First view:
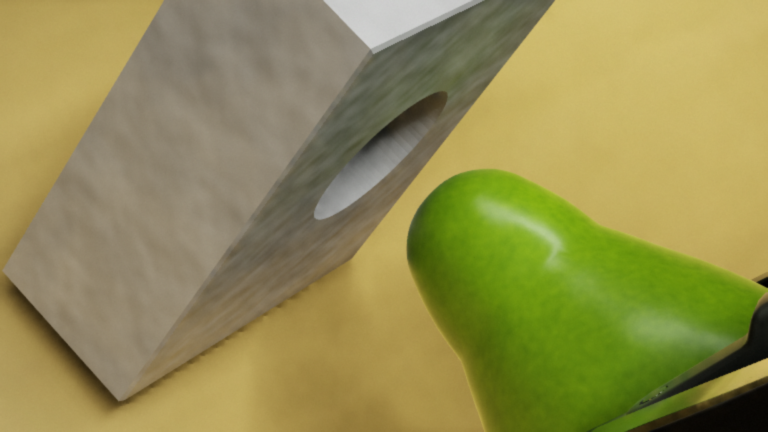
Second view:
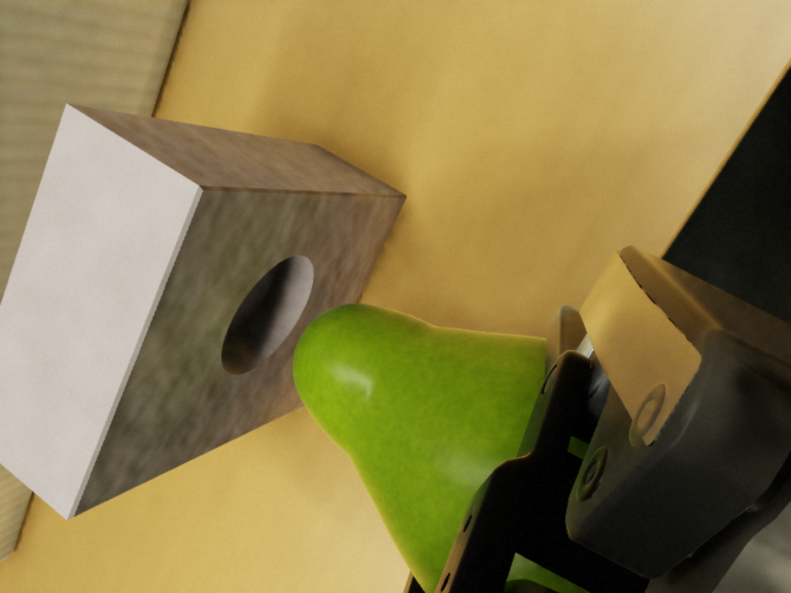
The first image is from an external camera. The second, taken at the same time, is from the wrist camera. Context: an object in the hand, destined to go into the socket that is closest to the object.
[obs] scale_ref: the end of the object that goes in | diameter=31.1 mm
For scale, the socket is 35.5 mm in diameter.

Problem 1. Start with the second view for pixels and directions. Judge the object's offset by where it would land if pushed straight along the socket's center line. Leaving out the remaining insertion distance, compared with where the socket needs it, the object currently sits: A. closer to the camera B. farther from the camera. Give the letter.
A
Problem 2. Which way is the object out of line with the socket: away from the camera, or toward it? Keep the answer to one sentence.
It is out of line toward the camera.
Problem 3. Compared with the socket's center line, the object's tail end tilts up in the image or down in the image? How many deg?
0 degrees
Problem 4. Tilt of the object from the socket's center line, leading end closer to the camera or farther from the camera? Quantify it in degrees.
farther, 1 degree
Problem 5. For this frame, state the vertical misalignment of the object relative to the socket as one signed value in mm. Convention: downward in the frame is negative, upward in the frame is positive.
+2 mm
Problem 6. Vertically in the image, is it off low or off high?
High
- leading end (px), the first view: (433, 194)
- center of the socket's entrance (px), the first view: (381, 156)
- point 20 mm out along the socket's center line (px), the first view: (451, 229)
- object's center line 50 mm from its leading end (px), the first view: (615, 379)
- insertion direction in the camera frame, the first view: [-0.68, -0.71, 0.18]
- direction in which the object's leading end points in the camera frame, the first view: [-0.69, -0.70, 0.19]
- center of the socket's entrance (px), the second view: (270, 316)
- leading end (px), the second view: (309, 334)
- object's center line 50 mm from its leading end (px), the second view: (477, 447)
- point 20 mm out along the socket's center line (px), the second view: (331, 356)
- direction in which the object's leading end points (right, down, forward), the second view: [-0.81, -0.51, 0.30]
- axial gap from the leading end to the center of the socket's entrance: 13 mm
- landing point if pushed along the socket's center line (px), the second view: (271, 309)
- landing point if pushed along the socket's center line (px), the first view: (390, 149)
